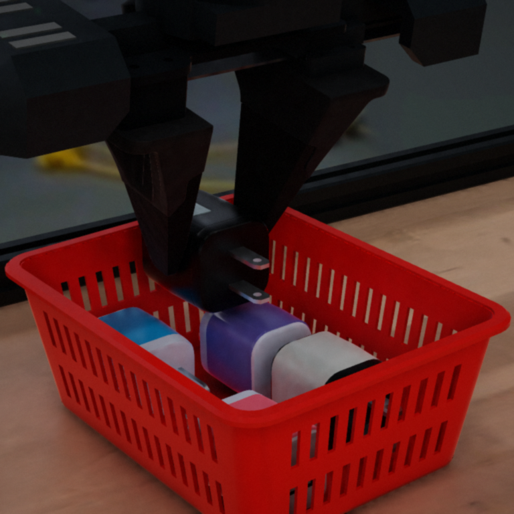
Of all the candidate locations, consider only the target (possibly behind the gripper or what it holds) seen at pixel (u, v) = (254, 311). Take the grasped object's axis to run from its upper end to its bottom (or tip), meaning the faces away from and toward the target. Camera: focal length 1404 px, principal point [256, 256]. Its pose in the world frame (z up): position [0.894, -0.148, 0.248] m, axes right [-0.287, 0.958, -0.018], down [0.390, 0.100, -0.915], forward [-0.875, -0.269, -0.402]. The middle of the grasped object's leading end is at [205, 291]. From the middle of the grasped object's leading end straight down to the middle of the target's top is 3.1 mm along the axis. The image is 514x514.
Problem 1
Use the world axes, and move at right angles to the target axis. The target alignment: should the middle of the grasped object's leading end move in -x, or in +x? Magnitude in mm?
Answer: +x, 5.1 mm
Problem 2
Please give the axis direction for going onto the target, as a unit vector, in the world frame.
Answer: [0.00, 0.00, -1.00]
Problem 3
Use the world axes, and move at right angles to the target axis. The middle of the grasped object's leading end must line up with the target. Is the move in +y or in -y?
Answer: +y
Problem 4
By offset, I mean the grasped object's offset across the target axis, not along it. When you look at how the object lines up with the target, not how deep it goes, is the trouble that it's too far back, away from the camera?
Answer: Yes
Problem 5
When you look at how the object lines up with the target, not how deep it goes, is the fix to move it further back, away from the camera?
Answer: No
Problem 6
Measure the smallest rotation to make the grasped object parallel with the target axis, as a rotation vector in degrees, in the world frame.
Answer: [1, 0, 0]
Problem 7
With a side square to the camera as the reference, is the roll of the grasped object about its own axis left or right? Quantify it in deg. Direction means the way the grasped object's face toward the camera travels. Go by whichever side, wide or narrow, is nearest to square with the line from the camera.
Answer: Right, 35°
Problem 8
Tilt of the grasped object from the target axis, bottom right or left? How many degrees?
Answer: Left, 1°
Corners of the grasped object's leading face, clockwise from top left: [148, 282], [203, 265], [263, 300], [207, 318]
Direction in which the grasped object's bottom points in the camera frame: [0.00, 0.91, 0.41]
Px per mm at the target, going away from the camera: 1.2
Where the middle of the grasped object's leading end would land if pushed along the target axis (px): [205, 299]
